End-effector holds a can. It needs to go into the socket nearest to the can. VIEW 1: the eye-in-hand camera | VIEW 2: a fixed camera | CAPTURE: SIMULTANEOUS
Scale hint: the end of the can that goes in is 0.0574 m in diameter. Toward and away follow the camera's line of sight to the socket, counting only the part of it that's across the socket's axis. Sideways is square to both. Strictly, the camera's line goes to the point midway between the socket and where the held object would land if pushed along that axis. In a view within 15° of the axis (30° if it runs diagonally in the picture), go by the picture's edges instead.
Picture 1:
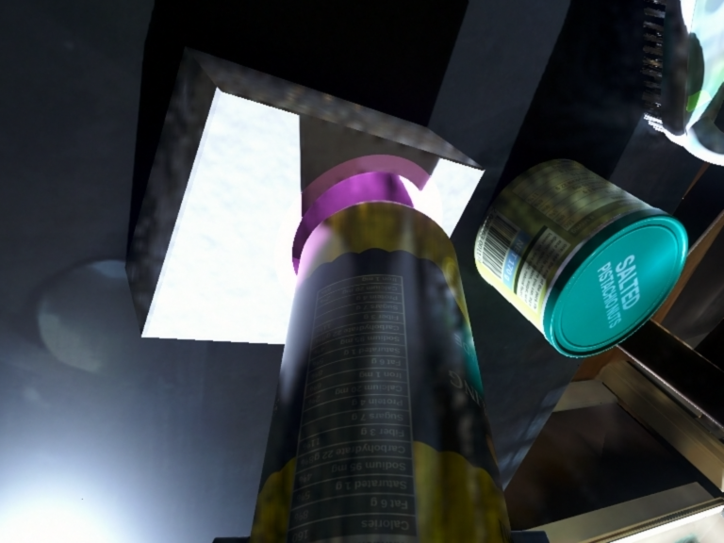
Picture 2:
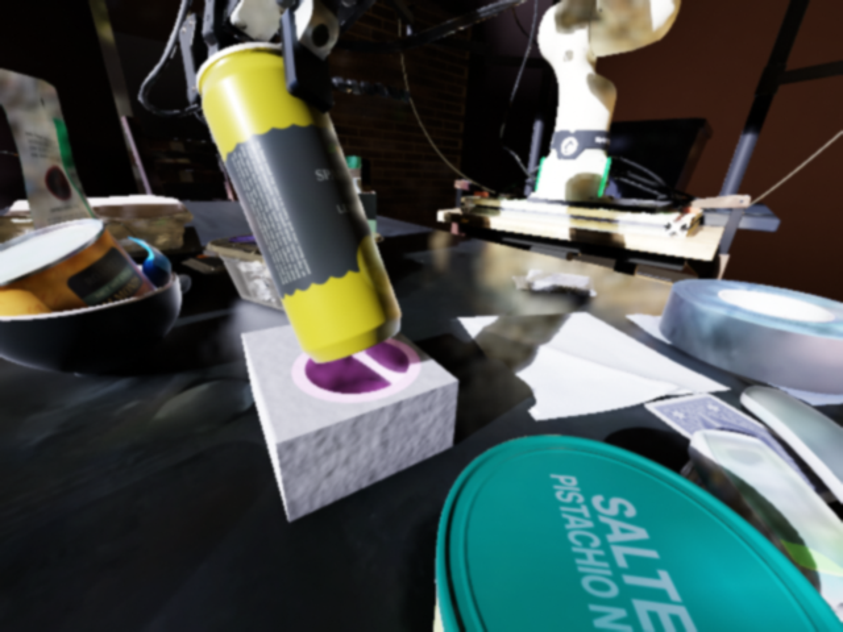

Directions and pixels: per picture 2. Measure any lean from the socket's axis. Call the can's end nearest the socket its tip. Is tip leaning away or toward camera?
toward

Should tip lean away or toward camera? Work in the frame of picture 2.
away
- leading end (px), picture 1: (378, 256)
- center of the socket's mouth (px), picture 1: (362, 241)
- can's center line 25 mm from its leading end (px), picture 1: (378, 298)
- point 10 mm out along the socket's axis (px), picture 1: (374, 254)
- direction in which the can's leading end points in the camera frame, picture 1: [0.02, -0.59, 0.81]
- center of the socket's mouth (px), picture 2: (358, 363)
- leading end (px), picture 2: (358, 344)
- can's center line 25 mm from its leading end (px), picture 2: (342, 303)
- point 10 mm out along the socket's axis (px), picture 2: (357, 347)
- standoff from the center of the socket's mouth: 12 mm
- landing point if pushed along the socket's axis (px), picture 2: (359, 363)
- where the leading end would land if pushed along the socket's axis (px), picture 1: (364, 240)
